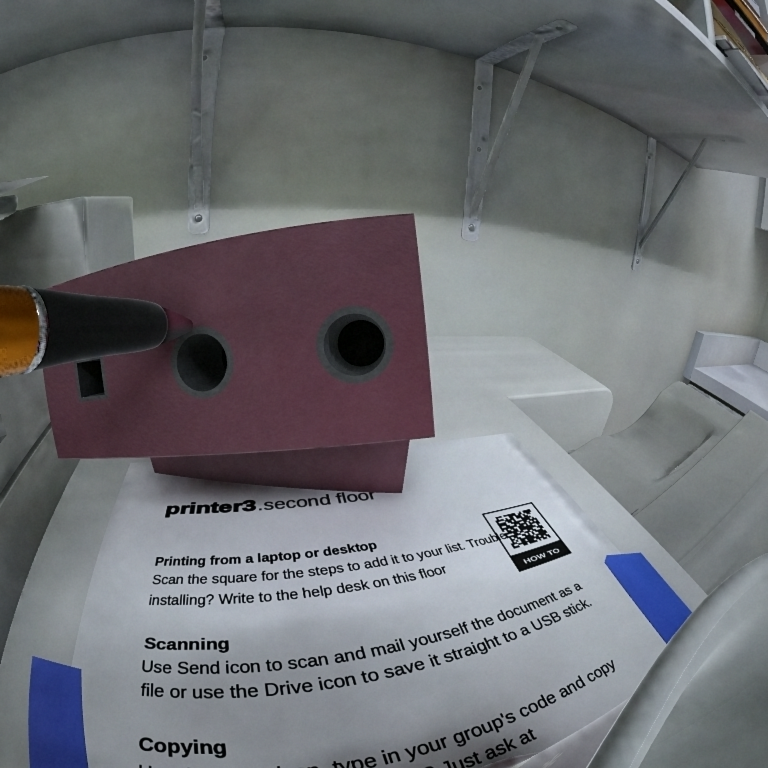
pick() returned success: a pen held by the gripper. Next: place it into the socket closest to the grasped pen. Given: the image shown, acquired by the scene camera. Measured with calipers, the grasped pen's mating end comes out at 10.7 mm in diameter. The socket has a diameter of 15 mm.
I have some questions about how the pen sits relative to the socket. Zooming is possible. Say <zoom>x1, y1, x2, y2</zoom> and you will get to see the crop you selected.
<zoom>70, 220, 310, 460</zoom>
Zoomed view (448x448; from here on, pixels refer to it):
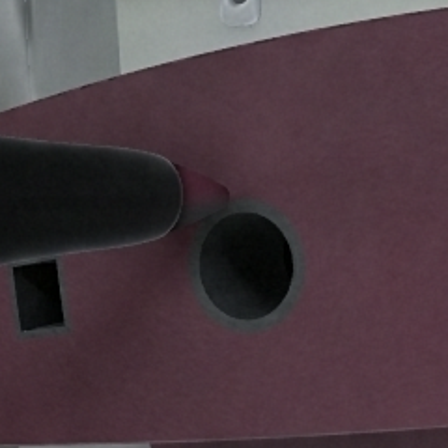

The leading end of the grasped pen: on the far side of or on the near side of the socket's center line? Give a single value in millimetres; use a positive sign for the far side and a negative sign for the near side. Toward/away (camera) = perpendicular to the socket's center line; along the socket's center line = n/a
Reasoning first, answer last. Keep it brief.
Leading end at (219, 196), socket at (244, 266)
Gap along the axis ≈ 0.6 mm
Pushed straight in, it lands at (221, 196)
Its miss has a component of 21.2 px to the far side
Scale that way ≈ 6.17 px/mm
Offset = 21.2 / 6.17 = 3.4 mm
Answer: 3.4

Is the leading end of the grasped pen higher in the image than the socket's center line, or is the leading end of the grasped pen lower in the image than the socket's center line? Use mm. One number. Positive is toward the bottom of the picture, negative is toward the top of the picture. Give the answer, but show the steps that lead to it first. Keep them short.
Leading end at (219, 196), socket at (244, 266)
Gap along the axis ≈ 0.6 mm
Pushed straight in, it lands at (221, 196)
Its miss has a component of 70.4 px toward the top of the picture
Scale that way ≈ 7.2 px/mm
Offset = 70.4 / 7.2 = 9.8 mm
Answer: -9.8

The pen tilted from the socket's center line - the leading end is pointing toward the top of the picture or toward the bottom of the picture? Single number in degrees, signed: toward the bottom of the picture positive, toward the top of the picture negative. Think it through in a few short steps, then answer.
Leading end at (219, 196)
30 mm back along its center line: (90, 198)
If it were straight, that would be at (89, 191)
The difference has a component of 6.9 px toward the bottom of the picture
At about 9.8 px/mm, that's 6.9 / 9.8 = 0.7 mm
Its tail end leans asin(0.7 / 30) = 1° that way, so its leading end points toward the top of the picture
Answer: -1
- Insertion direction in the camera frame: [-0.01, -0.12, 0.99]
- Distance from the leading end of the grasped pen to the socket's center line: 10.4 mm
